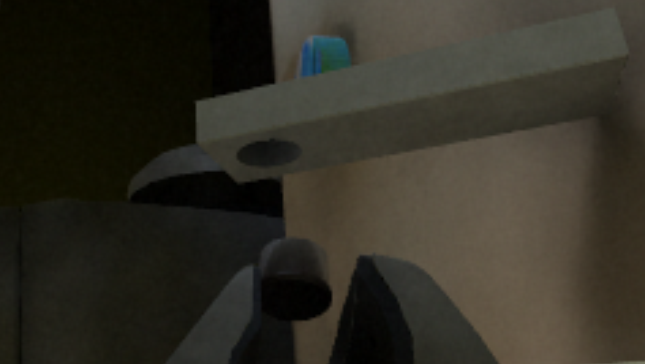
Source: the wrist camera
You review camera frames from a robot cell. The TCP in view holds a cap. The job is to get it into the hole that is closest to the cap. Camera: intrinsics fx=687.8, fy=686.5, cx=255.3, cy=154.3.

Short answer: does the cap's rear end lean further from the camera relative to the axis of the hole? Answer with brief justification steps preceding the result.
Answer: If it were straight, the cap would be seen about 75° from end-on
It's seen about 53° from end-on
Its rear end leans 75 - 53 = 22° nearer to the camera, so its leading end points further from the camera
Answer: No

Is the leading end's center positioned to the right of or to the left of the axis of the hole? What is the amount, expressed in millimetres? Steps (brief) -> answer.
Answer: Leading end at [294, 258], hole at [269, 154]
Gap along the axis ≈ 27.6 mm
Pushed straight in, it lands at [283, 145]
Its miss has a component of 15.4 px to the right
Scale that way ≈ 4.19 px/mm
Offset = 15.4 / 4.19 = 3.7 mm
Answer: 3.7 mm right
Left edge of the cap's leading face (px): [260, 258]
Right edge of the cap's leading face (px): [328, 258]
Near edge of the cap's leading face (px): [294, 237]
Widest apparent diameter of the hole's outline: 66 px
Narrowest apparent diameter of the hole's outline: 27 px
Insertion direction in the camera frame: [-0.06, -0.91, 0.41]
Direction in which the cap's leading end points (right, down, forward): [0.07, -0.70, 0.71]
